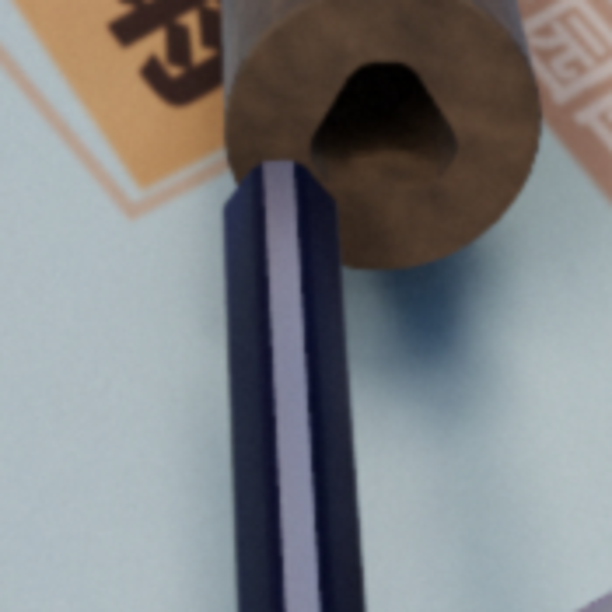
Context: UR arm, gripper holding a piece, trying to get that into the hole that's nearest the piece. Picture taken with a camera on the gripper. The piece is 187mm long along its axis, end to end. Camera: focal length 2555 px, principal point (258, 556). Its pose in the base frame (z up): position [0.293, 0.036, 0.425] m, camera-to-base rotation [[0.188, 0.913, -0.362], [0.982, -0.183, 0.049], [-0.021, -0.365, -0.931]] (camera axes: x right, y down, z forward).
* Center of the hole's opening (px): (383, 133)
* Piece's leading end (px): (279, 201)
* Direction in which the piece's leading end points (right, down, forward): [-0.04, -0.82, 0.57]
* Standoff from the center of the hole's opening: 8.3 mm
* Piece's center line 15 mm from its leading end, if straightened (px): (285, 326)
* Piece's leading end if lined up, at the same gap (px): (390, 194)
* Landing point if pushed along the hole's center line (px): (276, 140)
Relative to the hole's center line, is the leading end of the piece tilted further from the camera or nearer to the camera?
Nearer
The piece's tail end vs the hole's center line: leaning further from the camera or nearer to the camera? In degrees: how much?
19° further
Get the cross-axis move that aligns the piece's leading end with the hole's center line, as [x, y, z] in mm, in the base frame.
[1.0, 6.9, 0.1]
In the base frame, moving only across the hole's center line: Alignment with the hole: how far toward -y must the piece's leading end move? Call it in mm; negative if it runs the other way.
-6.9
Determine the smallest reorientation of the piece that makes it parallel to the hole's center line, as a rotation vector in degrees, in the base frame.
[-3, -19, 0]
